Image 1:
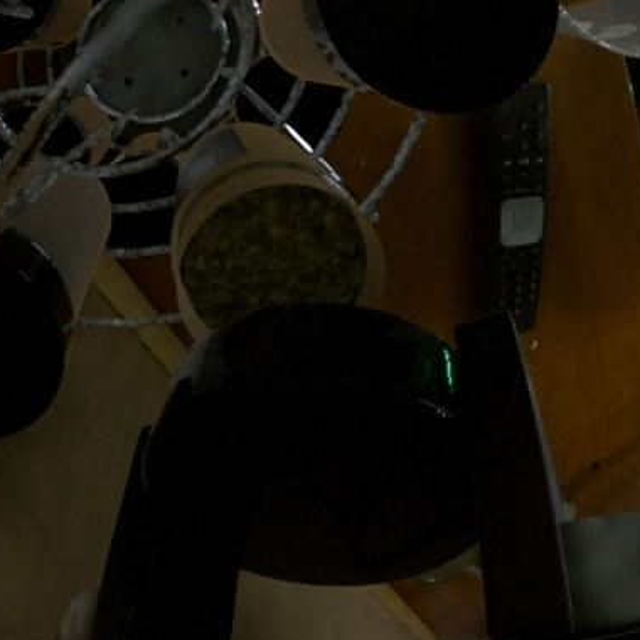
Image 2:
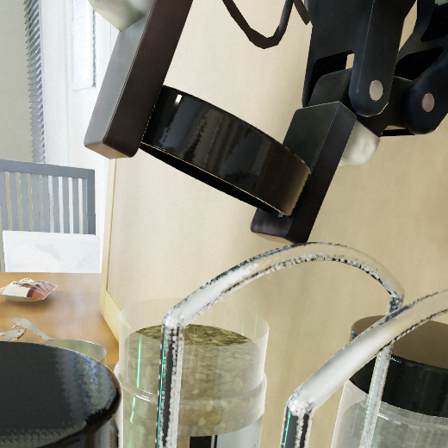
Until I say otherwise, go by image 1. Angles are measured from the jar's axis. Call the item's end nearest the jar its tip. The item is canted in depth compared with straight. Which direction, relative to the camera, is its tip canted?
Toward the camera
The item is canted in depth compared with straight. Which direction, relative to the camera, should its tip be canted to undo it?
Away from the camera
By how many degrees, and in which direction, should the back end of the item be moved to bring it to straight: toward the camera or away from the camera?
4°, toward the camera
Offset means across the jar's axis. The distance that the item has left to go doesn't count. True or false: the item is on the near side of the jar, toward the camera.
False
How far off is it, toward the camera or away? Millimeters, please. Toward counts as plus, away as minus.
-6 mm
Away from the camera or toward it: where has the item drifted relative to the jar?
Away from it
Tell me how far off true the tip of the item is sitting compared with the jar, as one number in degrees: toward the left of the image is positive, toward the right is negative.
-19°
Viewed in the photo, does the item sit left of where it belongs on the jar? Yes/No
Yes
